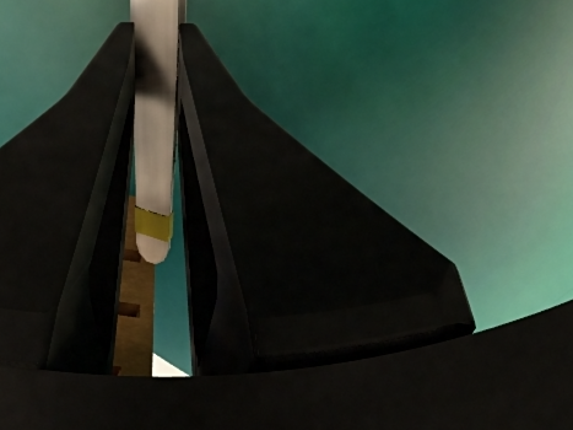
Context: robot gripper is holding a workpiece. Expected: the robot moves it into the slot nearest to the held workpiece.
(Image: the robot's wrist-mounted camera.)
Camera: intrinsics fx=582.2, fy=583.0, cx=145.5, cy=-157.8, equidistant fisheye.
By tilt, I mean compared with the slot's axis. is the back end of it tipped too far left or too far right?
left
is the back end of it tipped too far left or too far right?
left
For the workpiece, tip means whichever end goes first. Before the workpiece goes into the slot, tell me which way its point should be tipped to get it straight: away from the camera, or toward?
Toward
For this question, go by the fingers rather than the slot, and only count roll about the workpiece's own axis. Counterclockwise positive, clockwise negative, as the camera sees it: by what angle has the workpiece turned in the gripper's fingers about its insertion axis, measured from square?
-24°
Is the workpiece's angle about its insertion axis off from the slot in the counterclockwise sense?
No.
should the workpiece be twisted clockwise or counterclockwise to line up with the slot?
counterclockwise
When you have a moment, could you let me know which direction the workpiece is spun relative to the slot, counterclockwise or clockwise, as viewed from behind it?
Clockwise
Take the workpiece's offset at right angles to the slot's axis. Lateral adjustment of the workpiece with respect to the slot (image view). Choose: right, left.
Left
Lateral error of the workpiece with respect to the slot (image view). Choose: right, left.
Right
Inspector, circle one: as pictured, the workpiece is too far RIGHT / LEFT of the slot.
Right
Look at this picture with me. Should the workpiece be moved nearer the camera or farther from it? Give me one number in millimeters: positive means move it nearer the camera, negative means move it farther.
+5.5 mm
